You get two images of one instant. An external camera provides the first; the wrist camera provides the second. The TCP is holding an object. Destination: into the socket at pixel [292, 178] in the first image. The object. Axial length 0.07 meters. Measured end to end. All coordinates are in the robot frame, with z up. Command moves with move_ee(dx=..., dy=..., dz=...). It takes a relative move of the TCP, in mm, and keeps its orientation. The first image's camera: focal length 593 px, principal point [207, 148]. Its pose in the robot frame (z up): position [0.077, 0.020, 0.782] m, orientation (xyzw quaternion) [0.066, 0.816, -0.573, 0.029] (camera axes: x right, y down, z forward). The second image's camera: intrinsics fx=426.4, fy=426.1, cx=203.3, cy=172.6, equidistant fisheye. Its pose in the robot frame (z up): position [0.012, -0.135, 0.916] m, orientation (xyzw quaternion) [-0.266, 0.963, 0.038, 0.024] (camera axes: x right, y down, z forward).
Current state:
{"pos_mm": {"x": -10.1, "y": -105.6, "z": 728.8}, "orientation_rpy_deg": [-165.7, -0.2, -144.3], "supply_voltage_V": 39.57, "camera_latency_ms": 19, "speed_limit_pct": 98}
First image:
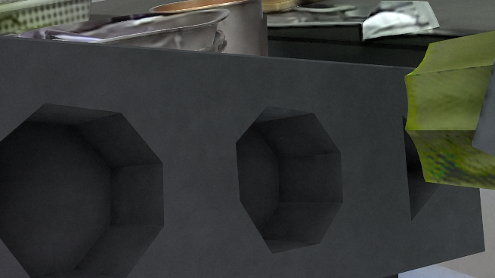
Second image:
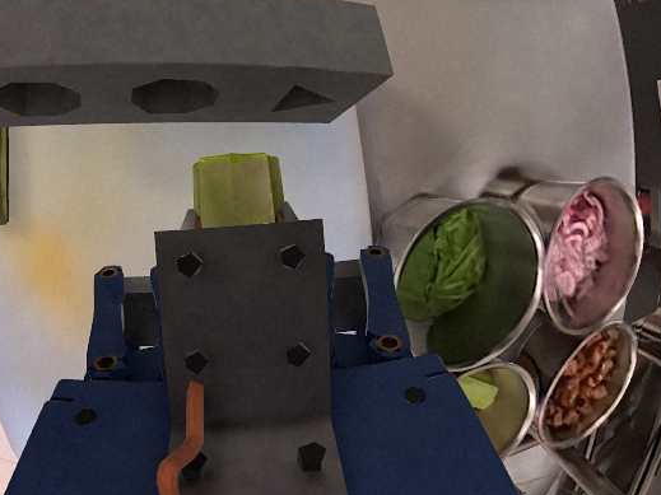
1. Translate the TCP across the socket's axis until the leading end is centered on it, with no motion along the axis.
move_ee(dx=19.8, dy=17.2, dz=-7.7)
